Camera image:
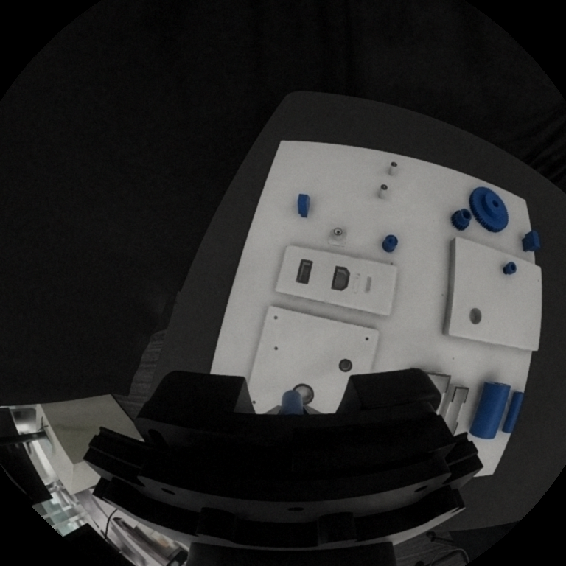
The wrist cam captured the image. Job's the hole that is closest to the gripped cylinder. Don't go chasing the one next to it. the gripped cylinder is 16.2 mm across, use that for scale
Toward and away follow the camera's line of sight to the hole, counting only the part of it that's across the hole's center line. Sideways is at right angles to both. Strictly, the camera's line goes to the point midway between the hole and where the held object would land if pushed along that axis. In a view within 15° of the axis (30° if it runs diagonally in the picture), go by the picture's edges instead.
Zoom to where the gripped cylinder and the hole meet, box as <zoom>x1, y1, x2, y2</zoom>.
<zoom>240, 340, 340, 440</zoom>
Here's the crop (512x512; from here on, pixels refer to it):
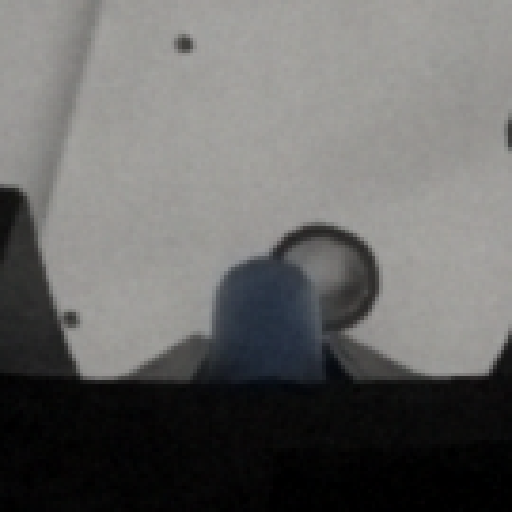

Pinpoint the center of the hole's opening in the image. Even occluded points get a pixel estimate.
(322,280)

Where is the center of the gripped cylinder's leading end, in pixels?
(265,302)

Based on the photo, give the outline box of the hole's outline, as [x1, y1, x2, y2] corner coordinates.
[276, 237, 367, 322]

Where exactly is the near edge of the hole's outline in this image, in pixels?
(343,242)

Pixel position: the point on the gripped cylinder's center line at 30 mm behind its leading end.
(267,374)

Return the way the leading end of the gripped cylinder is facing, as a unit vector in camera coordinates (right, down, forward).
[0.03, 0.15, 0.99]

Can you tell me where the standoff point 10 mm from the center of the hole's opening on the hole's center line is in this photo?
(315,294)

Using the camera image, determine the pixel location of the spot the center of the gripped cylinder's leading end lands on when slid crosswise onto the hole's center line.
(294,335)

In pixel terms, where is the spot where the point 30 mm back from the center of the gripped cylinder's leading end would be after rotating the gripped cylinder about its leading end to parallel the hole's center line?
(228,359)

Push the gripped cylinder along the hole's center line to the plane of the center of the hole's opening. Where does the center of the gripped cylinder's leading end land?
(297,251)

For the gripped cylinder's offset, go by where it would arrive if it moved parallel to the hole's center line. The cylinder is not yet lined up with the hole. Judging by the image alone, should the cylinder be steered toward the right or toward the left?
Toward the right

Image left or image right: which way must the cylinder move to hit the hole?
Image right

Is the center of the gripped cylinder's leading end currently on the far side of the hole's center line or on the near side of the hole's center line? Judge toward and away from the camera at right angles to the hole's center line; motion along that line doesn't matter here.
near side

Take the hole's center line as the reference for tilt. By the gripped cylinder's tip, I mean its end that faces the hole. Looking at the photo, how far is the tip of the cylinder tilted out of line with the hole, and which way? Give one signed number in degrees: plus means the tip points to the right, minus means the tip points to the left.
-11°

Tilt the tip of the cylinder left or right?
Right
